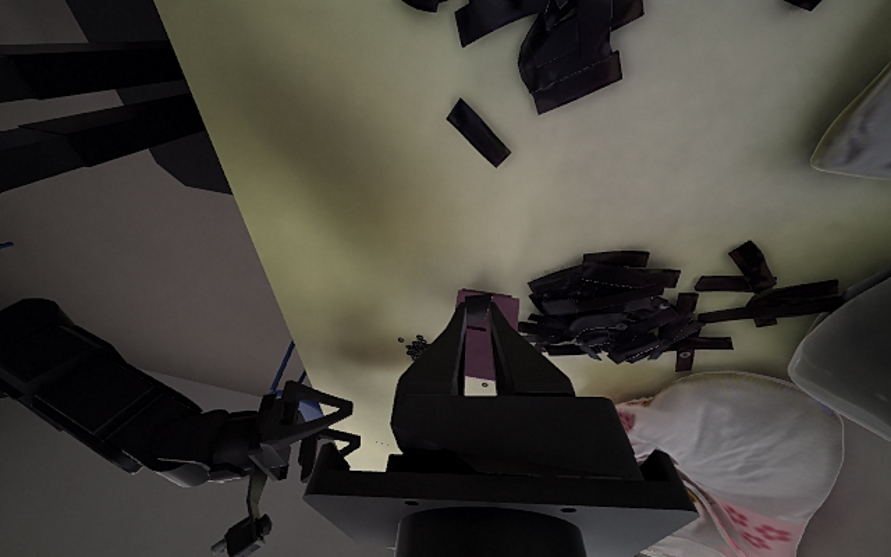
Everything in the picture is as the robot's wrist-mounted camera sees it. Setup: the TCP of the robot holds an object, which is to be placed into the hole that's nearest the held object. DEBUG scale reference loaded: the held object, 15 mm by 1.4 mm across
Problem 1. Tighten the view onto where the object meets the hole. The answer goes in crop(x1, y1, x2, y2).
crop(430, 260, 570, 400)
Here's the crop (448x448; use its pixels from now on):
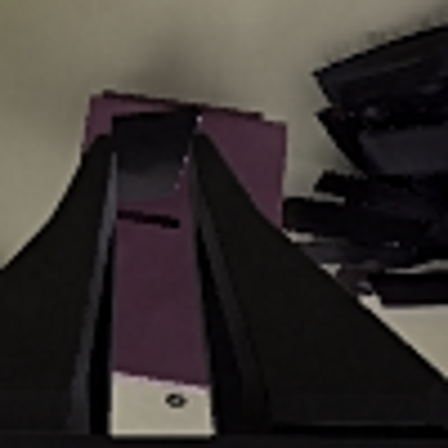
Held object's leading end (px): [140, 197]
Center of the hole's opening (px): [146, 218]
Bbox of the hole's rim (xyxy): [112, 208, 181, 228]
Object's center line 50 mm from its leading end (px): [153, 129]
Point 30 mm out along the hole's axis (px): [153, 189]
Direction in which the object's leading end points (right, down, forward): [0.05, 0.38, 0.92]
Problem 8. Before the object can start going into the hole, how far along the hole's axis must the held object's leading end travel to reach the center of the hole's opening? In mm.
Can't tell exactly from nearly end-on: roughly 0 to 16 mm. A look from the side would settle it.
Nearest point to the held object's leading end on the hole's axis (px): [149, 207]
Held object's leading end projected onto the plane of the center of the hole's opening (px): [138, 209]
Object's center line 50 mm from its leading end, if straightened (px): [151, 134]
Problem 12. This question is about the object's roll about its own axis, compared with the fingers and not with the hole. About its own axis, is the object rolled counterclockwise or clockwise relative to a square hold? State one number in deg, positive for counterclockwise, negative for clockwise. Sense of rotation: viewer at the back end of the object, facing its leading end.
5
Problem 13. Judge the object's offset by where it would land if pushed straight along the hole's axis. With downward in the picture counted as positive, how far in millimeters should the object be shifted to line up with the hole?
+2.2 mm
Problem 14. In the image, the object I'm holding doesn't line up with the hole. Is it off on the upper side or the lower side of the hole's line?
upper
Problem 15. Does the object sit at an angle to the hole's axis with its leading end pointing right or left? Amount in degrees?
0 deg
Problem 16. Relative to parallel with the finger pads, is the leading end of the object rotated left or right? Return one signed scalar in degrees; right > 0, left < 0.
-3
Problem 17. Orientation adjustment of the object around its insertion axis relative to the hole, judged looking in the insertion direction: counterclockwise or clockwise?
clockwise
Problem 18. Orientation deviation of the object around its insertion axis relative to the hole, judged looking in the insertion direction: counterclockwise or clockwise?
counterclockwise
